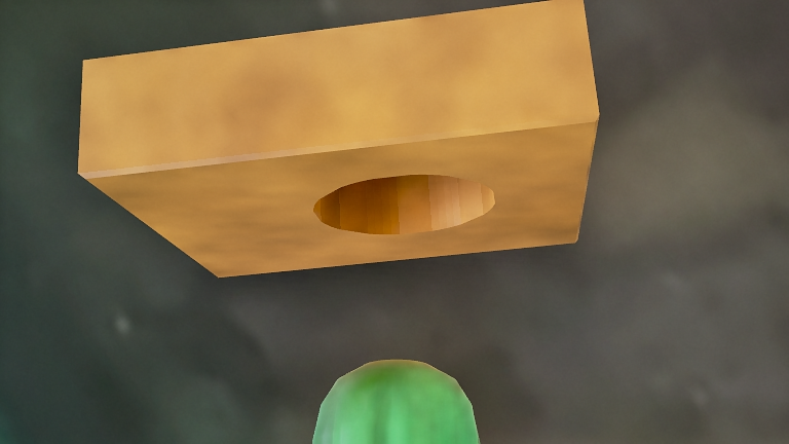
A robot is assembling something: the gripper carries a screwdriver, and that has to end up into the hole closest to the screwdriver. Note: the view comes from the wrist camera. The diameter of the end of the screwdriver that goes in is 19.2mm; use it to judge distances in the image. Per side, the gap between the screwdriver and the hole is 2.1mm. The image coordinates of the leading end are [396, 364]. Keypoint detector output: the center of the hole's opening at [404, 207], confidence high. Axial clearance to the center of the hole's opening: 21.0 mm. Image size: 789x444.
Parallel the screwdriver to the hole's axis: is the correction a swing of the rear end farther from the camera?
yes

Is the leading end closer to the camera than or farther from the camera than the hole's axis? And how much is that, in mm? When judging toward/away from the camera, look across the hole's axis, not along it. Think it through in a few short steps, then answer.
Leading end at [396, 364], hole at [404, 207]
Gap along the axis ≈ 21.0 mm
Pushed straight in, it lands at [386, 199]
Its miss has a component of 9.4 px closer to the camera
Scale that way ≈ 2.52 px/mm
Offset = 9.4 / 2.52 = 3.7 mm
=> closer, 3.7 mm

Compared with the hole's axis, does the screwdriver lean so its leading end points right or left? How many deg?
right, 4°
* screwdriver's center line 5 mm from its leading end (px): [396, 405]
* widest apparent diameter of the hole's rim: 182 px
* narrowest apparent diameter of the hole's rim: 58 px
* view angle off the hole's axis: 71°
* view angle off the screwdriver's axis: 77°
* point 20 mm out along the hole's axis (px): [415, 359]
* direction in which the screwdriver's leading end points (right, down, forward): [0.00, -0.93, 0.37]
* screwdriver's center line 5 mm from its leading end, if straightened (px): [399, 406]
